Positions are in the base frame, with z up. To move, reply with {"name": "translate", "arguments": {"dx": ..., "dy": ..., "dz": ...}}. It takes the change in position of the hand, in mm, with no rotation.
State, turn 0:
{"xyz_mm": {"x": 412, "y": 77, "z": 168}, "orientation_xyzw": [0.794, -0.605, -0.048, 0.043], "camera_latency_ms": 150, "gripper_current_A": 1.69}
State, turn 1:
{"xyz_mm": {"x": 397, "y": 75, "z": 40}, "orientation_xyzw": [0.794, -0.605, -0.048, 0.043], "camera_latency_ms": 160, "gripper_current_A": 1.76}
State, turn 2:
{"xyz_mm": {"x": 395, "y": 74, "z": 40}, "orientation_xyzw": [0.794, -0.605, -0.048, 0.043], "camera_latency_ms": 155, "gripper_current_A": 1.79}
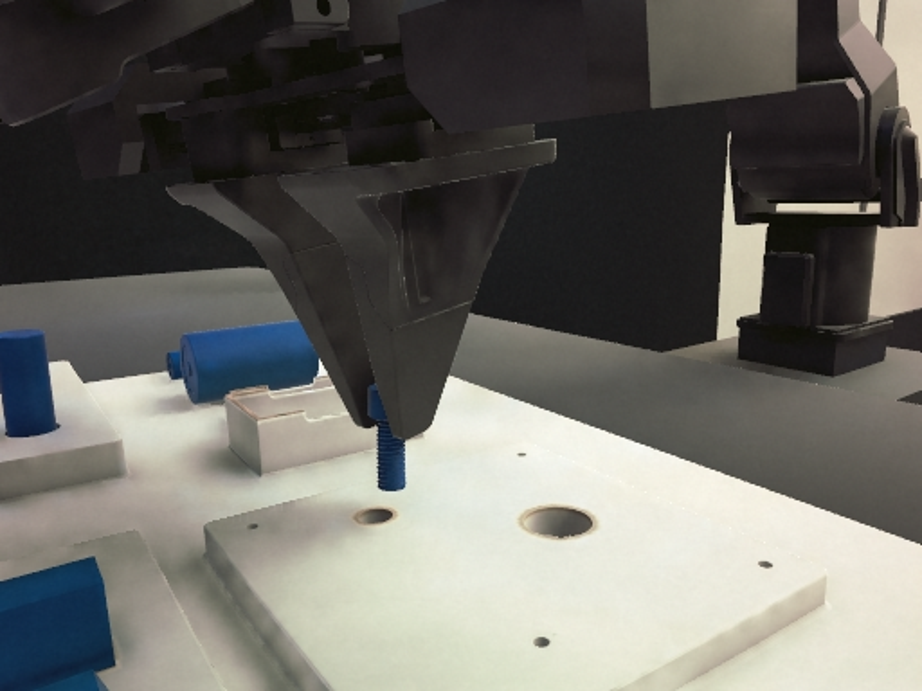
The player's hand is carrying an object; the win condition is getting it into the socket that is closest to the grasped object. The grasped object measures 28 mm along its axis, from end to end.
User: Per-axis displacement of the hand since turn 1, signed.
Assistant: {"x": -2, "y": -1, "z": 0}
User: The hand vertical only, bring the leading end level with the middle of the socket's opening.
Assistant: {"name": "translate", "arguments": {"dx": 0, "dy": 0, "dz": -7}}
